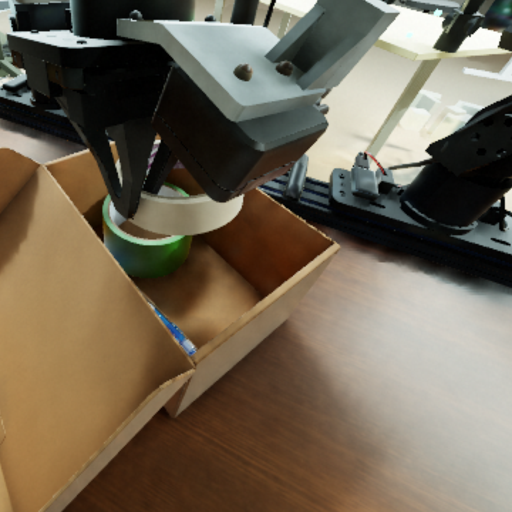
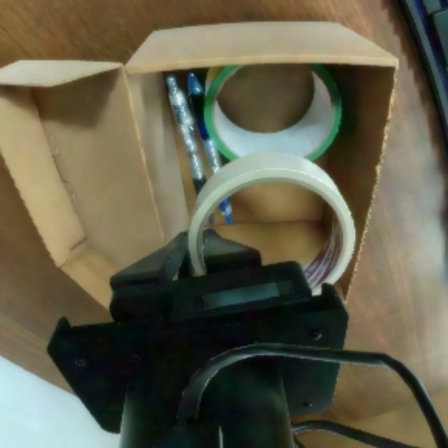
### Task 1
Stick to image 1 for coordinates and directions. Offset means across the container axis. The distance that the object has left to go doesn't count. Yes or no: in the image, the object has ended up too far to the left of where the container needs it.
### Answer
No
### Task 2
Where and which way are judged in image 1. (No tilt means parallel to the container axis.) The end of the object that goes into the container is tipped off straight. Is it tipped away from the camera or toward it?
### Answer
toward
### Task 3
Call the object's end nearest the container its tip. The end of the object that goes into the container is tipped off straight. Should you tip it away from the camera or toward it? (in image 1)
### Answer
away
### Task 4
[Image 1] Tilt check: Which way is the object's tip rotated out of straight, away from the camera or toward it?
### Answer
The tip is rotated 6° toward the camera.
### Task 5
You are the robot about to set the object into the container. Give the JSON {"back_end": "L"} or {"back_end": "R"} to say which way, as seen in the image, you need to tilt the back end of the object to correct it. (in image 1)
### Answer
{"back_end": "R"}
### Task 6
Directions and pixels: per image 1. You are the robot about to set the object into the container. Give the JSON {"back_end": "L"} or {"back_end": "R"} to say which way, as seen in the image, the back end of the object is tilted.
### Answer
{"back_end": "L"}
